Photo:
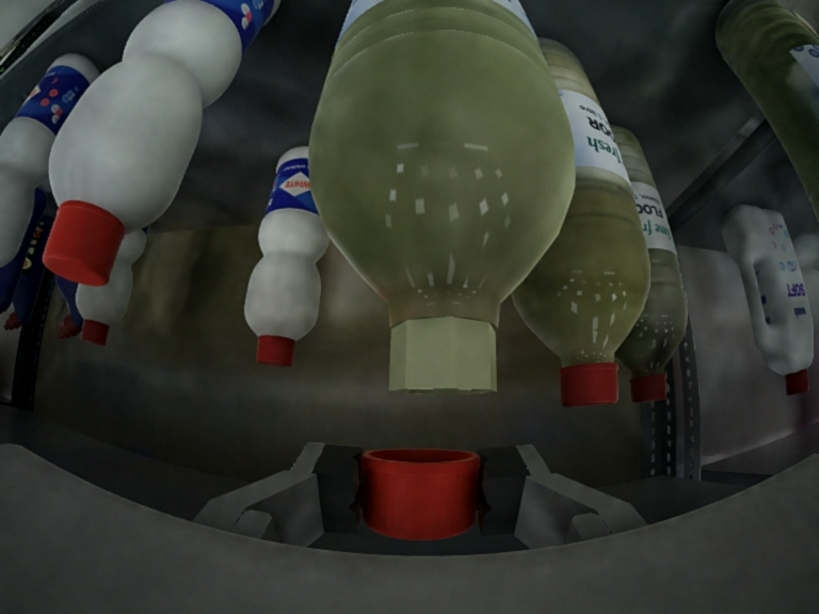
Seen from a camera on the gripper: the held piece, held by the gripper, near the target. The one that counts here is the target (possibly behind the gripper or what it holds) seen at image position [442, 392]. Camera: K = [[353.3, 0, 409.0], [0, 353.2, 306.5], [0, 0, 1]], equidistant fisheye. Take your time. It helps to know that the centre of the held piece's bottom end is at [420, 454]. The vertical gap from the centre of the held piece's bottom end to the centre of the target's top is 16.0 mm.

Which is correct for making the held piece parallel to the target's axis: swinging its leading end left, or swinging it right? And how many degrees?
0.4° right

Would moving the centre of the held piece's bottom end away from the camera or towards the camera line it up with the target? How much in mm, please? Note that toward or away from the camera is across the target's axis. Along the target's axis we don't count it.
Hard to tell from this view: probably between 22.0 mm towards and 7.0 mm towards. A closer look or another angle would help.

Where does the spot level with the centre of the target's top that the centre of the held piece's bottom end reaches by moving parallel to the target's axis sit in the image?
[422, 394]

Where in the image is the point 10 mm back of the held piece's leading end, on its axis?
[419, 491]

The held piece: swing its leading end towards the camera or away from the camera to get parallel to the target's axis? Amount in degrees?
0.8° away

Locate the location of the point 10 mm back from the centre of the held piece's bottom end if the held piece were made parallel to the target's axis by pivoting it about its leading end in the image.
[419, 491]

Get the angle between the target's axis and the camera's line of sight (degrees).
86.3

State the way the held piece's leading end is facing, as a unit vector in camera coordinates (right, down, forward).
[0.02, -0.96, 0.29]

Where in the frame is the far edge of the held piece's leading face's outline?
[422, 448]
